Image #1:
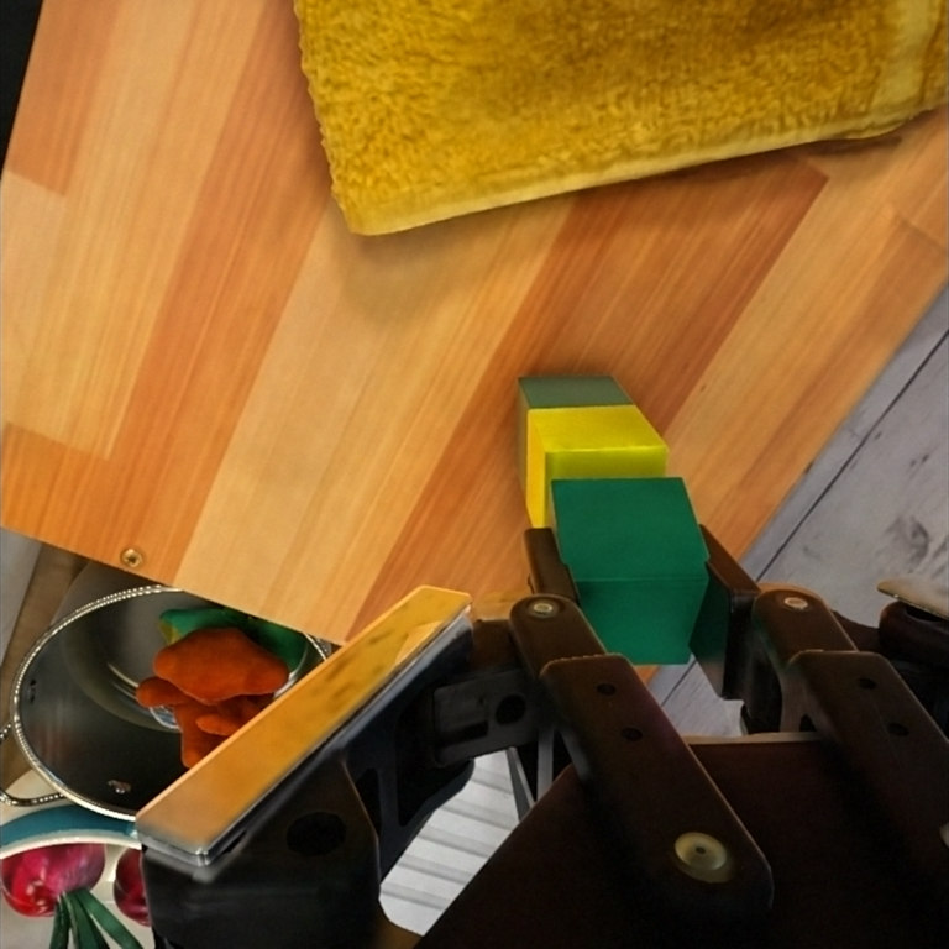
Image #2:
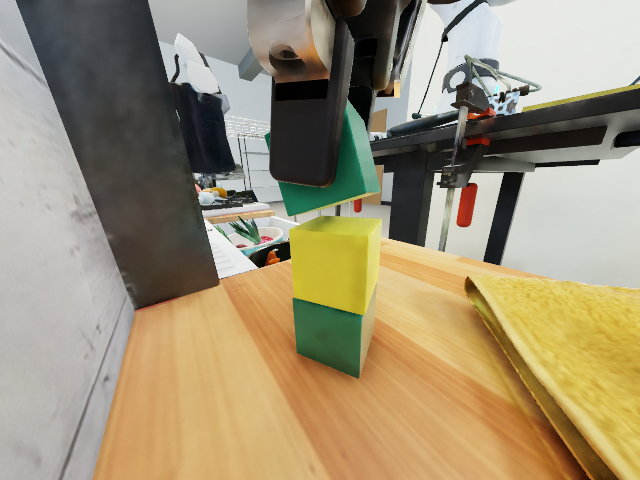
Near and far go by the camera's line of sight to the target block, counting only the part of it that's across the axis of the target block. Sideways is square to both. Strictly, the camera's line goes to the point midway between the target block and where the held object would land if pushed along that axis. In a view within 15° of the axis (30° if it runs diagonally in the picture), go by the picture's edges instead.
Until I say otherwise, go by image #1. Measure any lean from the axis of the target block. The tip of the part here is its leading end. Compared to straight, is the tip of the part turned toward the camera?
Yes
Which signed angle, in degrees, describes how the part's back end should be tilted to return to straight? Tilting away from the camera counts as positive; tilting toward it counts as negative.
-14°
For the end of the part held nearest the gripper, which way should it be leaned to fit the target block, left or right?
right
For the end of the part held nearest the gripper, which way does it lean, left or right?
left
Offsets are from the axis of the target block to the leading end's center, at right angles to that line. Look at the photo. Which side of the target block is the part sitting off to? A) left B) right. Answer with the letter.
A
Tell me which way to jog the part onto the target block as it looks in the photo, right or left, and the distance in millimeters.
Right, 0.8 millimeters
